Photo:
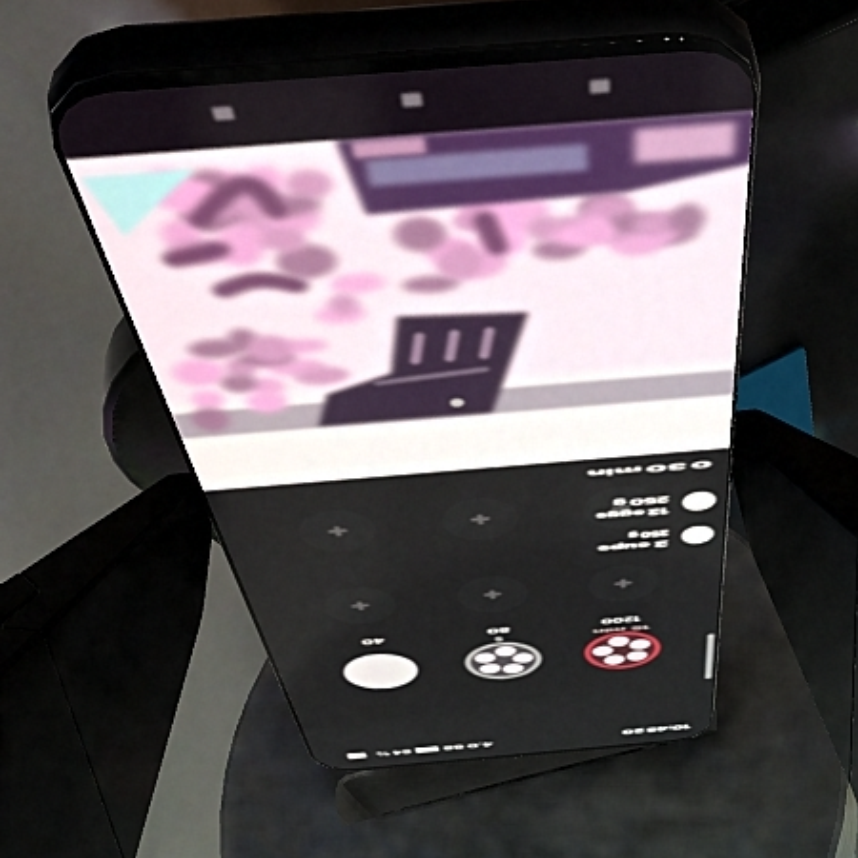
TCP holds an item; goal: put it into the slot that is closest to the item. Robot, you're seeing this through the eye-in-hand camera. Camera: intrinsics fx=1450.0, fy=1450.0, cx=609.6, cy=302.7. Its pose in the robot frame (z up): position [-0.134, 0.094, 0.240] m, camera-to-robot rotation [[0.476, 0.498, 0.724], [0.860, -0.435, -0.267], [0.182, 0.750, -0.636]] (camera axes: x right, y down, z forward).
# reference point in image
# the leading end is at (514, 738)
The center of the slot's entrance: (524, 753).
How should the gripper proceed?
Tilt the item's back end 10° to the left and 3° toward the bottom of the picture, pivoting on its leading end. Turn it 5° anticlockwise, as seen from its back end. Then guide it straight in.
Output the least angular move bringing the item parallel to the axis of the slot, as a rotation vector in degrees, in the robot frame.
[0, 1, 10]
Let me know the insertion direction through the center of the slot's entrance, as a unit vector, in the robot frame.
[0.95, -0.30, 0.00]
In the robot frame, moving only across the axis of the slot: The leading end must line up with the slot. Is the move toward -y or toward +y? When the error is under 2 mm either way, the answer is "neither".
neither
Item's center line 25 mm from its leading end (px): (504, 675)
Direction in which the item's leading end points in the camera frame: [0.02, 0.66, 0.75]
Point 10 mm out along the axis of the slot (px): (511, 733)
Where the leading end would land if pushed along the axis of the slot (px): (524, 754)
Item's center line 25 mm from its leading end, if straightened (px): (478, 683)
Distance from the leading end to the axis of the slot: 0.1 mm
